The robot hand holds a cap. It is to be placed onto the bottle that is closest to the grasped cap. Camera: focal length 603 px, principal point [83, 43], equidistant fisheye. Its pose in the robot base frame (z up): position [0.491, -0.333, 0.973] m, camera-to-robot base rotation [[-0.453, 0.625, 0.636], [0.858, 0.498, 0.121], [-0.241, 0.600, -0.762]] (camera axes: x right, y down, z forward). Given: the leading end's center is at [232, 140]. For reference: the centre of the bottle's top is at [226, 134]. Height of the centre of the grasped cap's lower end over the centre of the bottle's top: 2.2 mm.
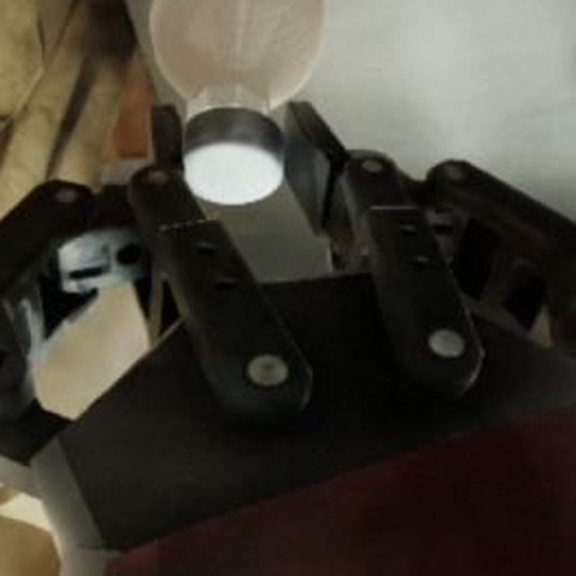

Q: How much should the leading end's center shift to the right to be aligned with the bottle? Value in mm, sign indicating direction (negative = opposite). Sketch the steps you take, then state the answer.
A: Leading end at [232, 140], bottle at [226, 134]
Gap along the axis ≈ 2.2 mm
Pushed straight on, it lands at [232, 134]
Its miss has a component of 6.6 px to the right
Scale that way ≈ 3.41 px/mm
Offset = 6.6 / 3.41 = 1.9 mm
=> -1.9

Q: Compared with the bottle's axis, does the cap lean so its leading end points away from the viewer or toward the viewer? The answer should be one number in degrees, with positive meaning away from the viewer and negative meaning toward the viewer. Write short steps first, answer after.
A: If it were straight, the cap would be seen about 46° from end-on
It's seen about 51° from end-on
Its back end leans 51 - 46 = 5° away from the viewer, so its leading end points toward the viewer
=> -5

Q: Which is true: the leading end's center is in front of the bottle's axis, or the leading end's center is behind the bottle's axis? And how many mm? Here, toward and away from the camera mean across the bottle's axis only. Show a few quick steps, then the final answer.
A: Leading end at [232, 140], bottle at [226, 134]
Gap along the axis ≈ 2.2 mm
Pushed straight on, it lands at [232, 134]
Its miss has a component of 0.3 px toward the viewer
Scale that way ≈ 2.41 px/mm
Offset = 0.3 / 2.41 = 0.1 mm
=> in front, 0.1 mm

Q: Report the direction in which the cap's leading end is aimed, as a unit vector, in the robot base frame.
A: [-0.07, -0.04, -1.00]

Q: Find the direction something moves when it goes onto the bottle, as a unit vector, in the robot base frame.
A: [0.00, 0.00, -1.00]

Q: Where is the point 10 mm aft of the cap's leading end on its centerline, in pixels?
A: [229, 168]

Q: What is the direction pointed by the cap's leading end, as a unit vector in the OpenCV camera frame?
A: [0.24, -0.67, 0.71]

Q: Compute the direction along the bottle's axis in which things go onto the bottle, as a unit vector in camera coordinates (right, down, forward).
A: [0.24, -0.60, 0.76]

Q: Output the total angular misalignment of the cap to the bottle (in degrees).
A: 5 deg
